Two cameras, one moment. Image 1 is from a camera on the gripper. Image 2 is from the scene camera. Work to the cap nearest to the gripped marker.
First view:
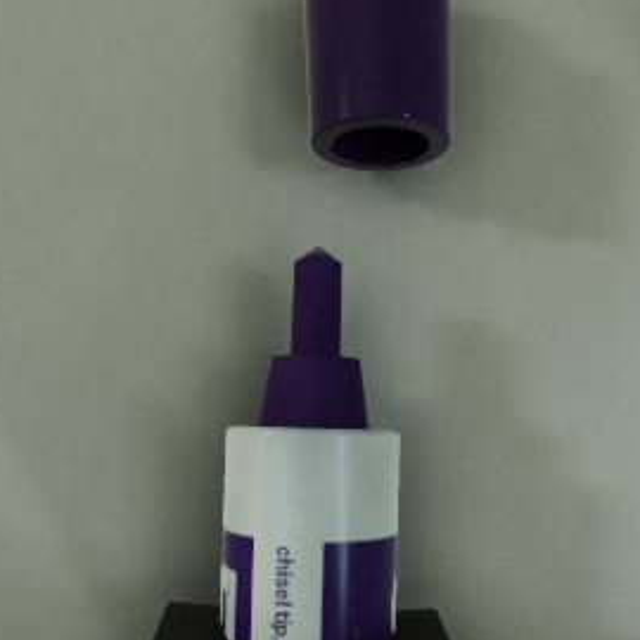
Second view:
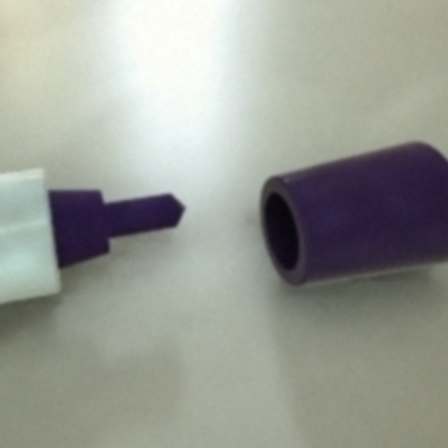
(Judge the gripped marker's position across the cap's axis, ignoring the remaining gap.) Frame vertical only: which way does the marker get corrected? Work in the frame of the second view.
Toward the bottom
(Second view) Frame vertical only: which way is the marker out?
Toward the top
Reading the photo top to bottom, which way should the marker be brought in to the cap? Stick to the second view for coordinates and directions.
Toward the bottom
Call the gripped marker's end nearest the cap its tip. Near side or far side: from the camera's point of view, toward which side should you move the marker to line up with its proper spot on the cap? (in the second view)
Near side
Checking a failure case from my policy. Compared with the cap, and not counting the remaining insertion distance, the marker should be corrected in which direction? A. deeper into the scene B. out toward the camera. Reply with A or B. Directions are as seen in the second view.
B
